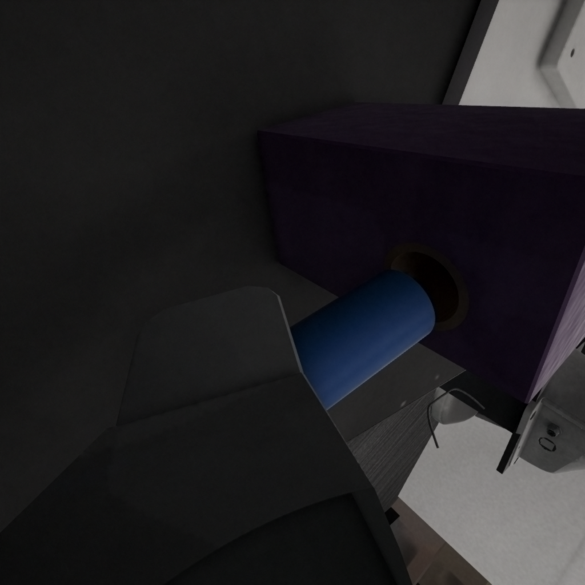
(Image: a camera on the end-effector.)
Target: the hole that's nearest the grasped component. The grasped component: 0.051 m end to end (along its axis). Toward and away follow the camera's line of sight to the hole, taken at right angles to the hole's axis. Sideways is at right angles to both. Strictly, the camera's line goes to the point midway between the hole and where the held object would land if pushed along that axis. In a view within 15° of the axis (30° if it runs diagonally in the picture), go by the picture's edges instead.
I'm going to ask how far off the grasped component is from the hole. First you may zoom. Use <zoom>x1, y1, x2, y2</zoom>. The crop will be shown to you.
<zoom>280, 180, 550, 450</zoom>
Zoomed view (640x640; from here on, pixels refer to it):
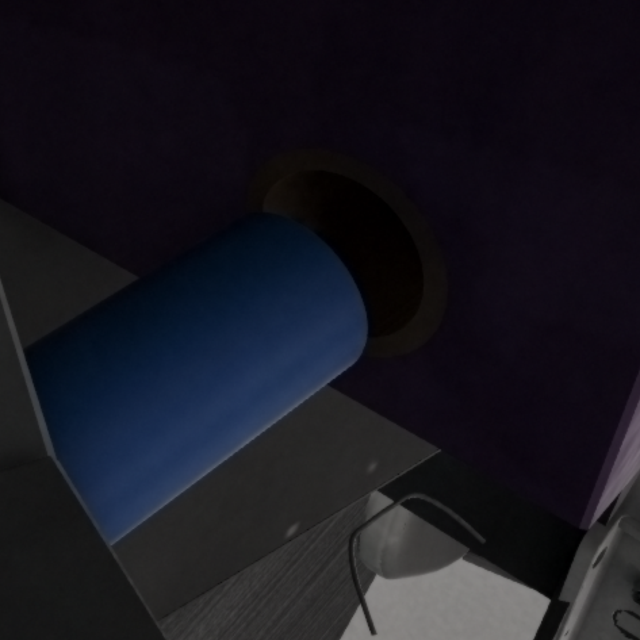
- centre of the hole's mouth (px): (335, 255)
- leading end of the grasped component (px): (296, 287)
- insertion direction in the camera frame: [0.78, -0.44, 0.44]
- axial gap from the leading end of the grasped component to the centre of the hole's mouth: 8.1 mm
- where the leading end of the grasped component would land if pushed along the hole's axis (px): (355, 246)
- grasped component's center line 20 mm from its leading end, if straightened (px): (121, 409)
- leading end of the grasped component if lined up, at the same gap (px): (277, 295)

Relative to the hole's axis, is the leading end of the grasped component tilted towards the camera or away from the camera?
towards

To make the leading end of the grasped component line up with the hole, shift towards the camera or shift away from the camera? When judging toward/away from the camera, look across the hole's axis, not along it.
away

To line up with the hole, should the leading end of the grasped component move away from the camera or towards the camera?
away
